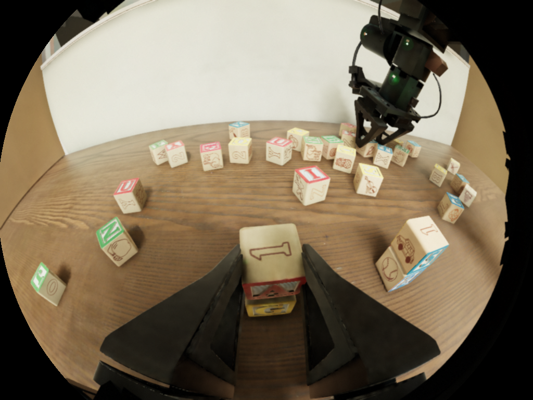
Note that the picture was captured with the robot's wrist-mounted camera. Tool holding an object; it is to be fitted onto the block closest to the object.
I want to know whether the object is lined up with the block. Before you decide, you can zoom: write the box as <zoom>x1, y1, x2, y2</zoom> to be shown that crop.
<zoom>190, 220, 310, 340</zoom>
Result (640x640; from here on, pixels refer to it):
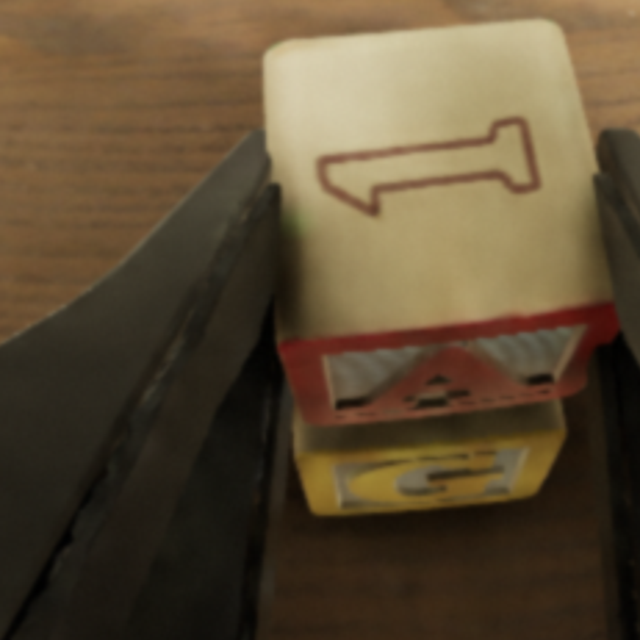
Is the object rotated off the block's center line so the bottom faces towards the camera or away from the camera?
Away
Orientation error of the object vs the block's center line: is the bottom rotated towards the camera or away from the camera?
Away
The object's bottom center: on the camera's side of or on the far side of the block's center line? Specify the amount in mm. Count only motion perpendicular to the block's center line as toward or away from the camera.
3 mm to the far side
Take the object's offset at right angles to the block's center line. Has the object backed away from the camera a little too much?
Yes
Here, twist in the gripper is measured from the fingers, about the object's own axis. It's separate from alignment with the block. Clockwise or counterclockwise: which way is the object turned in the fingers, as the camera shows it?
counterclockwise
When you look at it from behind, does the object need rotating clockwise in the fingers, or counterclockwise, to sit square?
clockwise
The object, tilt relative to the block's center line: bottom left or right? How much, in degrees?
0°
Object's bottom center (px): (425, 289)
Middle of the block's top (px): (419, 324)
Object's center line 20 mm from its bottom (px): (432, 214)
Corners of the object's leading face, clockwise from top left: (289, 185), (526, 162), (575, 396), (307, 428)
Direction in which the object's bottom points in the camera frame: [-0.02, 0.70, 0.71]
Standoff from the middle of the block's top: 4 mm
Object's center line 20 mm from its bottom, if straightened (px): (431, 199)
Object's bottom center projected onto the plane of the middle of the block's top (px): (424, 304)
